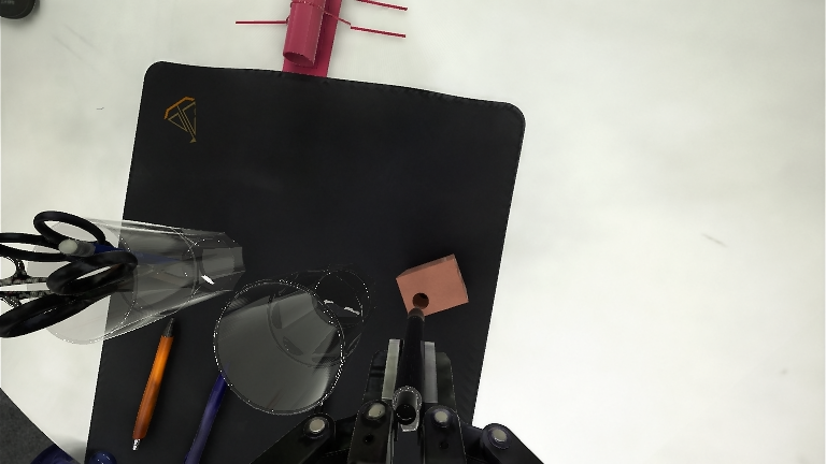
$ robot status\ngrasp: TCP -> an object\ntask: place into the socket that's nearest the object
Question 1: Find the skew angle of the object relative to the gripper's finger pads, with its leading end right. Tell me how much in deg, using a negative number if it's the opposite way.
1
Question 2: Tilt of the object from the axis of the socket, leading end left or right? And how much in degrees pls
left, 5°
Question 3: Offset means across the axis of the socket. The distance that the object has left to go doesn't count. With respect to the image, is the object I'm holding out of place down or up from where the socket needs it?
down
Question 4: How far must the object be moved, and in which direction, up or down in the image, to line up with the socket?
4.1 mm up
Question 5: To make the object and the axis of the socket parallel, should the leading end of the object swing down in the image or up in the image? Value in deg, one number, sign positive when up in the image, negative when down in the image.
-1
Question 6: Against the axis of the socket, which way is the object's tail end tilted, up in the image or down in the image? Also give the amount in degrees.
down, 1°
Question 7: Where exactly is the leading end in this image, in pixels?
[416, 308]
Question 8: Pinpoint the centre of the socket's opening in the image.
[420, 301]
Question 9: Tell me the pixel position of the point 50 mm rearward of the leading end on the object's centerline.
[414, 331]
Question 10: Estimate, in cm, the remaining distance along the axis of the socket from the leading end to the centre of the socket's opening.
Unclear from nearly end-on: about 0.00 to 2.40 cm. A side view would settle it.
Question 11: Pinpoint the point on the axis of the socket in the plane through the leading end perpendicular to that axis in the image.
[419, 303]
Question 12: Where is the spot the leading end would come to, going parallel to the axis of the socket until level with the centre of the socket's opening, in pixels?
[417, 306]
